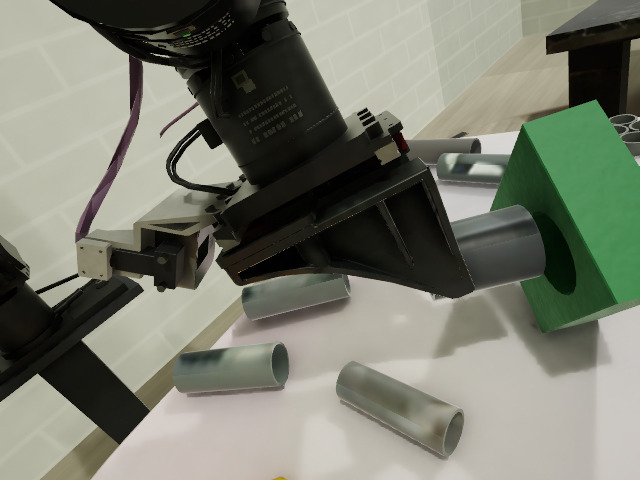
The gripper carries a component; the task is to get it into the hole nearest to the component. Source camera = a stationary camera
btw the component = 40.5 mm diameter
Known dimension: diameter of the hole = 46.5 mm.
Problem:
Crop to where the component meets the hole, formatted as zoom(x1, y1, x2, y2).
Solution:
zoom(430, 150, 610, 330)
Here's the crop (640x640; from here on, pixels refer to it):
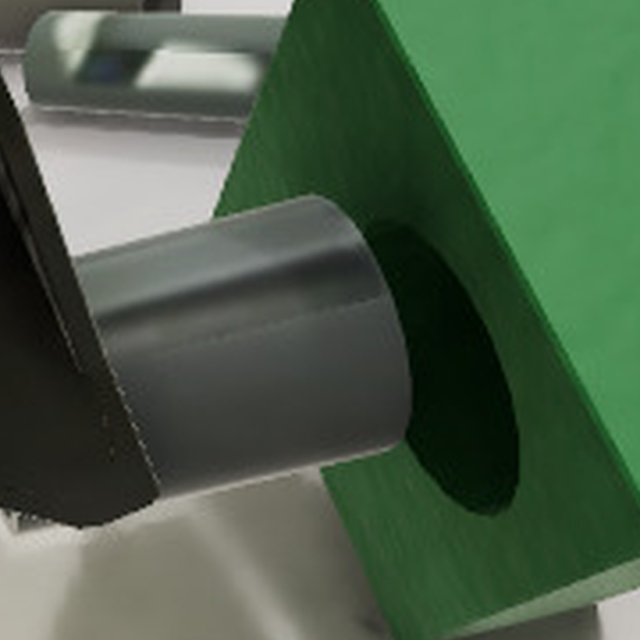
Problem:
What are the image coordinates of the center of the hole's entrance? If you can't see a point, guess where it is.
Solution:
[429, 366]
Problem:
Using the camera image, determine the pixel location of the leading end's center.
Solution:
[343, 322]
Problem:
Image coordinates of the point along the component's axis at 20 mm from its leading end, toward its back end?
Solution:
[211, 354]
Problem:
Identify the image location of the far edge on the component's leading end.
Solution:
[300, 336]
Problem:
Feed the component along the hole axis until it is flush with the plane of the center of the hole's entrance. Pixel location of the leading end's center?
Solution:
[400, 305]
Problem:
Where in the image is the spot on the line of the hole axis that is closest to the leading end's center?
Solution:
[371, 382]
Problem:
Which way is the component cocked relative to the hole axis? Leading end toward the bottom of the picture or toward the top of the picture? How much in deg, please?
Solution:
down, 2.1°
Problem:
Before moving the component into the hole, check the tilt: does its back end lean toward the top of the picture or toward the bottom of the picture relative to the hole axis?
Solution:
up
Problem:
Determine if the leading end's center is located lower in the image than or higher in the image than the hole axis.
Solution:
higher
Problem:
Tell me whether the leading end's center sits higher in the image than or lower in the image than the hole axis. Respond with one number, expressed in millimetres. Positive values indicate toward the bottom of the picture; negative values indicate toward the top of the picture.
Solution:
-9.9
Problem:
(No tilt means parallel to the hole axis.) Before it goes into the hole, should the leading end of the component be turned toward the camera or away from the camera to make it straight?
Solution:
toward
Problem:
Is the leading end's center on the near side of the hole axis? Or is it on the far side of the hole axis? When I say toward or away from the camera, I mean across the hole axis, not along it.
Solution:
far side
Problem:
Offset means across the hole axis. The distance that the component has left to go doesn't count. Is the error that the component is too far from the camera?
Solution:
Yes
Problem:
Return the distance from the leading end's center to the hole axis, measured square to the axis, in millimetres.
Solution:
10.1 mm
